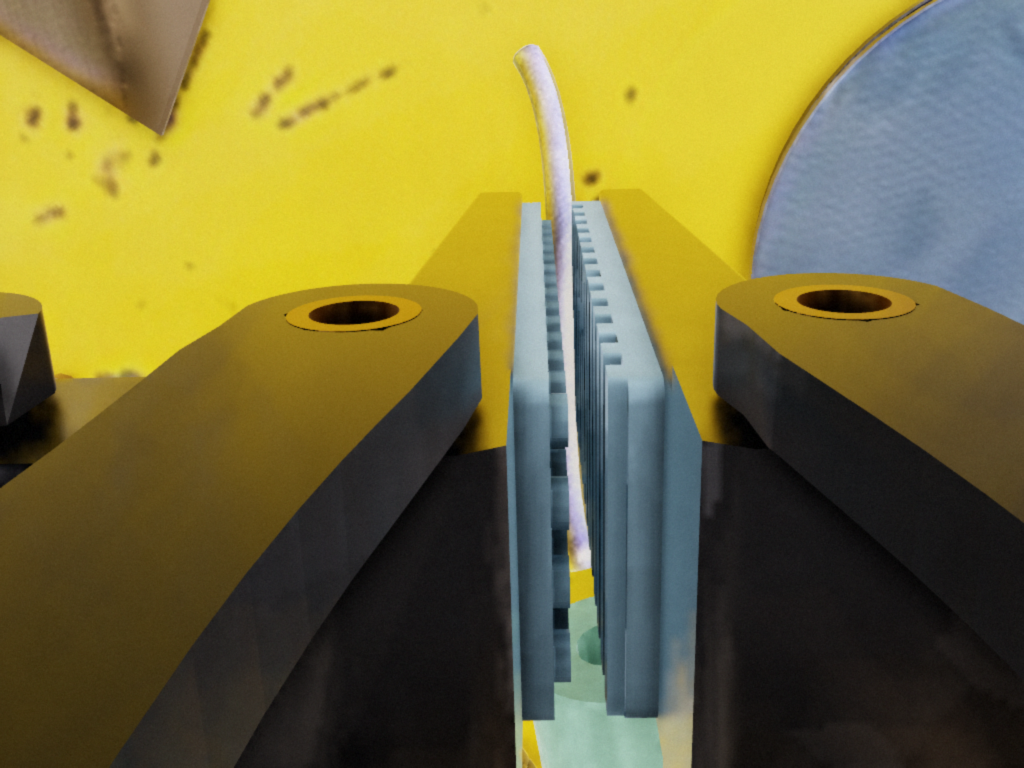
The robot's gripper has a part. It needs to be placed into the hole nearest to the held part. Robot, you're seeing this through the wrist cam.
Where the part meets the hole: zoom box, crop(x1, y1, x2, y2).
crop(330, 308, 790, 768)
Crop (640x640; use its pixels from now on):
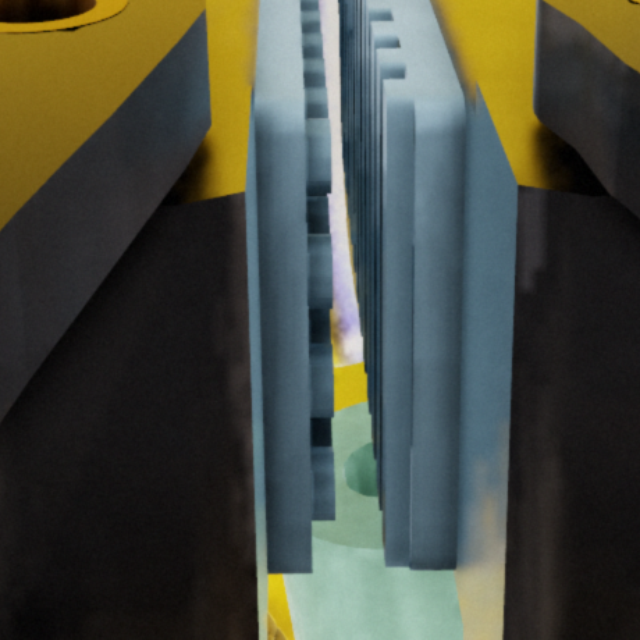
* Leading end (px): (351, 366)
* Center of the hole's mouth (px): (400, 465)
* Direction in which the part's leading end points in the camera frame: [0.06, 0.99, -0.11]
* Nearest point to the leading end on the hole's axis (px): (384, 361)
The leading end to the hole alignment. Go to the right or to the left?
Right
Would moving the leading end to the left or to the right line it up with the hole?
Right
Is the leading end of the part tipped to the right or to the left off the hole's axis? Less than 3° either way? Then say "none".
Left
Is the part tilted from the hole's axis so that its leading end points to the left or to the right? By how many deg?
Left, 5°
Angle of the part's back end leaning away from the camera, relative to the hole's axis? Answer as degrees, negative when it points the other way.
26
